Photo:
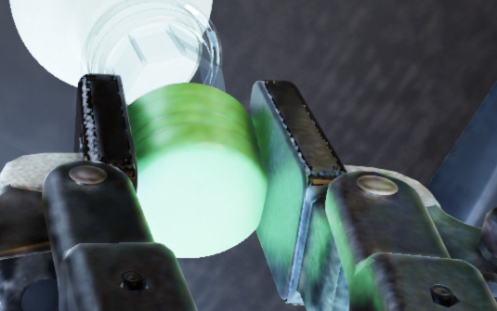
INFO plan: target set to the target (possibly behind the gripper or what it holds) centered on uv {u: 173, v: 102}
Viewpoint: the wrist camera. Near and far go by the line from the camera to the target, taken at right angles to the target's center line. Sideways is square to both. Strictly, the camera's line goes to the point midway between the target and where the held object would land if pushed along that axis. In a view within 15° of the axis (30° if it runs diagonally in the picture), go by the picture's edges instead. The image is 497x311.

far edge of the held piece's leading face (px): (210, 190)
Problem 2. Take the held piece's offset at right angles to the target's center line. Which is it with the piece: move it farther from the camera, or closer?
Move it closer to the camera, 5.8 mm.
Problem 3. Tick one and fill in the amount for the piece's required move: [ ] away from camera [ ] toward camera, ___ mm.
Toward camera, 5.8 mm
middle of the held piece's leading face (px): (181, 140)
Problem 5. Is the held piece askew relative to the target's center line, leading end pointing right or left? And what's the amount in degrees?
right, 10.5°
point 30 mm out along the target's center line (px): (216, 178)
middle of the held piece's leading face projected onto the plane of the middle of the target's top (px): (177, 133)
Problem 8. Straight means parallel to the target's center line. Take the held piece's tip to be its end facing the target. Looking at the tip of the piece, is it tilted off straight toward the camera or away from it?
Toward
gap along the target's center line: 3.2 mm
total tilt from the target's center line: 12.6°
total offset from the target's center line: 6.2 mm
